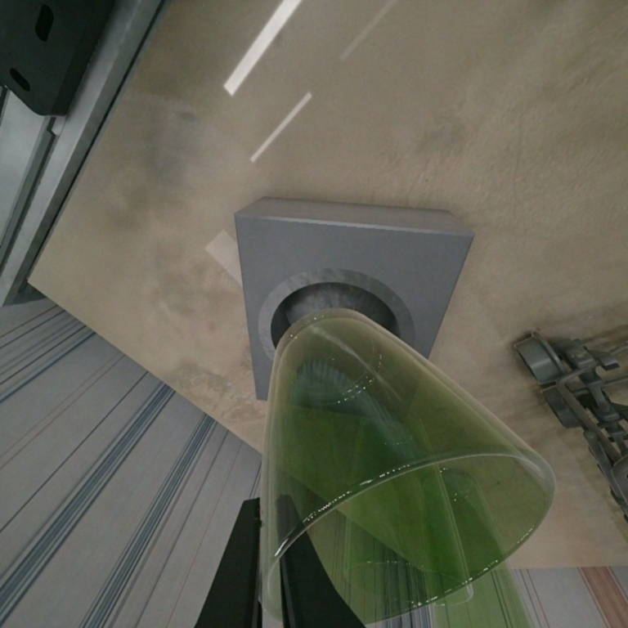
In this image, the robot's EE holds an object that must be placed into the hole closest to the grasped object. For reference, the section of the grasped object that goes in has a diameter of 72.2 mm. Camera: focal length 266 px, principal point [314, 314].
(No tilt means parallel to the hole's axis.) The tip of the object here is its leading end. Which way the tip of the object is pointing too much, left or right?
It points too much to the left.
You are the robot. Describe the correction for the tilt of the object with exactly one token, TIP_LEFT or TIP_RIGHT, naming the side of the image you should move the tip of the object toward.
TIP_RIGHT
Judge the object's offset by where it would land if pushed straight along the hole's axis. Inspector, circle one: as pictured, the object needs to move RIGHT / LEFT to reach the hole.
Right
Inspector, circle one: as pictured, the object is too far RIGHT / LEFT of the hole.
Left
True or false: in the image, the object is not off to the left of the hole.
False
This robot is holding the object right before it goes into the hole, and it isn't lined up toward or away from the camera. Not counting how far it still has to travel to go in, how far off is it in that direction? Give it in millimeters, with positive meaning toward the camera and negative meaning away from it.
-2 mm
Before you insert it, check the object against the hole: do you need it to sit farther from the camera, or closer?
Closer
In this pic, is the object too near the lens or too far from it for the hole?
Too far
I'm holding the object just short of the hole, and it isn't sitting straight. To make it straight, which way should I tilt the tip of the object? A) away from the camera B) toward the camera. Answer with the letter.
B
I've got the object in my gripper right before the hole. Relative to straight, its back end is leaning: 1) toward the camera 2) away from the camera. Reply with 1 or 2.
1
